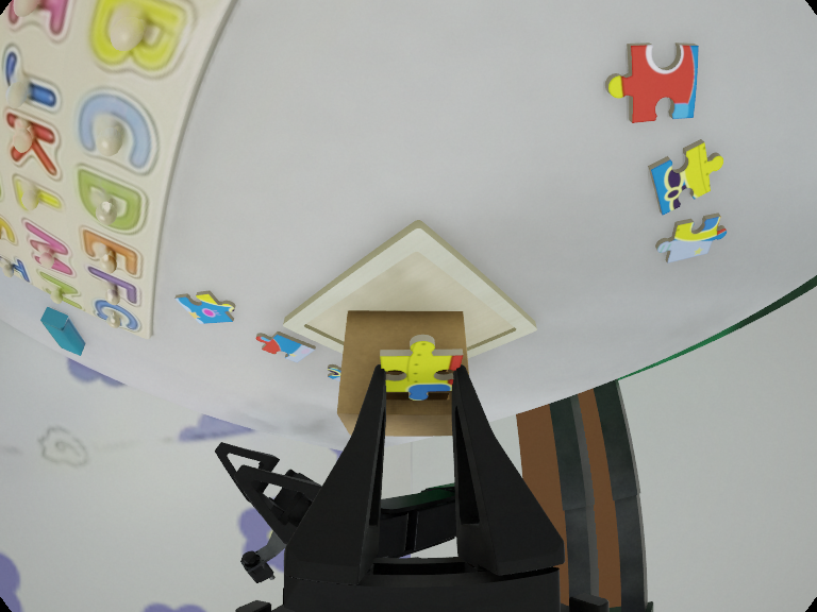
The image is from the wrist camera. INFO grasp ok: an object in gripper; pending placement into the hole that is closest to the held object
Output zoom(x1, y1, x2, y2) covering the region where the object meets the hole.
zoom(340, 310, 460, 430)
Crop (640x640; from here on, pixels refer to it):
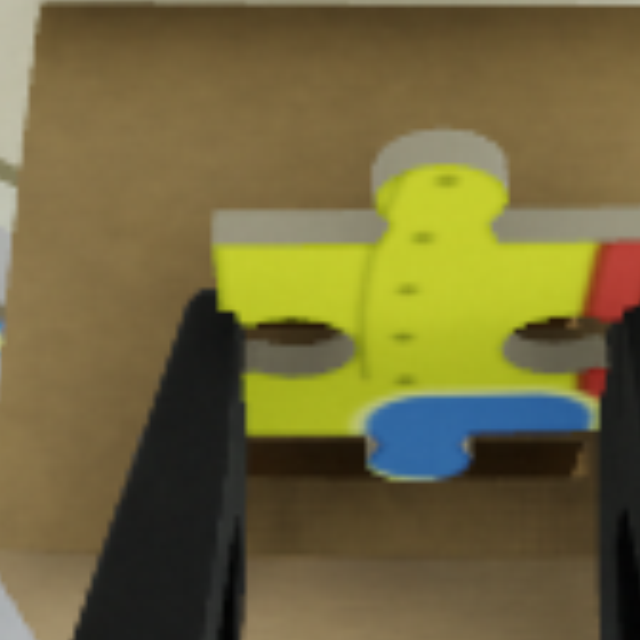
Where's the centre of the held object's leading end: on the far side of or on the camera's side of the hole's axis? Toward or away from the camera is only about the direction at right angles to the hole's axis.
camera's side
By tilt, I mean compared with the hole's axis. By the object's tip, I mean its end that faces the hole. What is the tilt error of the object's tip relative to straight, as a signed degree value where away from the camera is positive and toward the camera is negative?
-4°
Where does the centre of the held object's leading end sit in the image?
(416, 467)
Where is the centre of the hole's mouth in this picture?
(412, 460)
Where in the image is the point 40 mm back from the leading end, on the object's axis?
(438, 211)
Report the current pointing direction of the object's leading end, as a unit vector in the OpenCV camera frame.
[-0.01, 0.64, 0.77]
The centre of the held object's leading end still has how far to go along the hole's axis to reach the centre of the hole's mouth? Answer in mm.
5.6 mm
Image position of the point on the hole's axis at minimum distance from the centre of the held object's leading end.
(414, 437)
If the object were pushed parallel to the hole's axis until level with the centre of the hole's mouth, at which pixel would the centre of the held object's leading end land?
(414, 489)
